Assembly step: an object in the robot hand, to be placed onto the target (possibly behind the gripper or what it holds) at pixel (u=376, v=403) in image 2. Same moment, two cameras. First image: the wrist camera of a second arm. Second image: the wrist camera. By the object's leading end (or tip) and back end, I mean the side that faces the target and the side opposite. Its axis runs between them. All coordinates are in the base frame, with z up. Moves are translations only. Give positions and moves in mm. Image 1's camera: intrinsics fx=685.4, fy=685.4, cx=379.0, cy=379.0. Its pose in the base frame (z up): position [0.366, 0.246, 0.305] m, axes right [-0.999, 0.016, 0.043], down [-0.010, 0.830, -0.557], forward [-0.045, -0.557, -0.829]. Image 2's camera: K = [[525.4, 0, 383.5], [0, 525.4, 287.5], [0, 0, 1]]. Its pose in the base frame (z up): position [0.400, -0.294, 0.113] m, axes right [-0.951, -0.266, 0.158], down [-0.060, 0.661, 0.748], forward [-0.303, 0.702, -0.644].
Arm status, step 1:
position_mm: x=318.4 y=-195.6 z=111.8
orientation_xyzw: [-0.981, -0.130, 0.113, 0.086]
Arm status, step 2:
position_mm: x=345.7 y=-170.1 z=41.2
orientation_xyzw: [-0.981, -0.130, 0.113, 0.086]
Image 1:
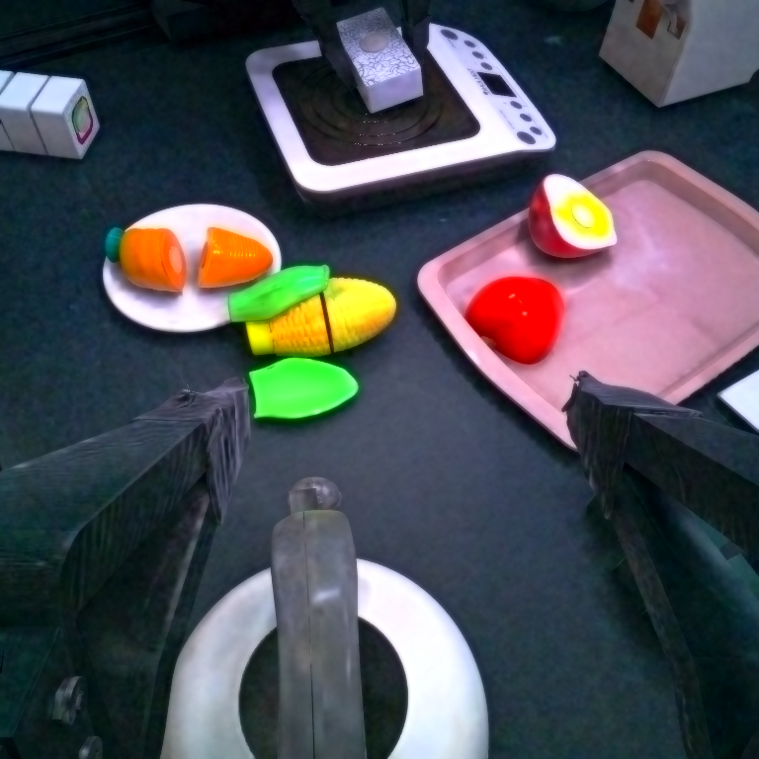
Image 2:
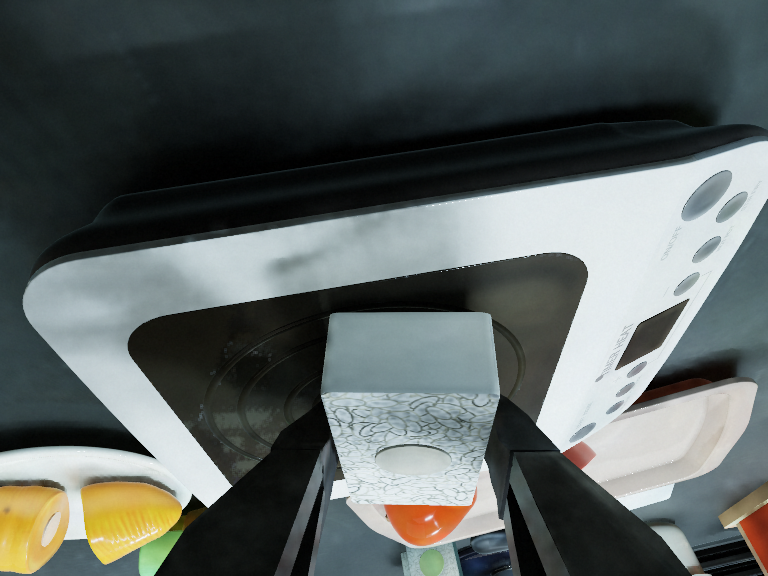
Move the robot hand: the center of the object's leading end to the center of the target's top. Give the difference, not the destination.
x=4.0 y=18.8 z=-5.9
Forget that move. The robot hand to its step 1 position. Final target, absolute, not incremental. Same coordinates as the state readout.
x=318.4 y=-195.6 z=111.8
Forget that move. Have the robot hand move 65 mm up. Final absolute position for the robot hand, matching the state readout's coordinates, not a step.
x=345.7 y=-170.1 z=106.2
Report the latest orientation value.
[-0.981, -0.130, 0.113, 0.086]
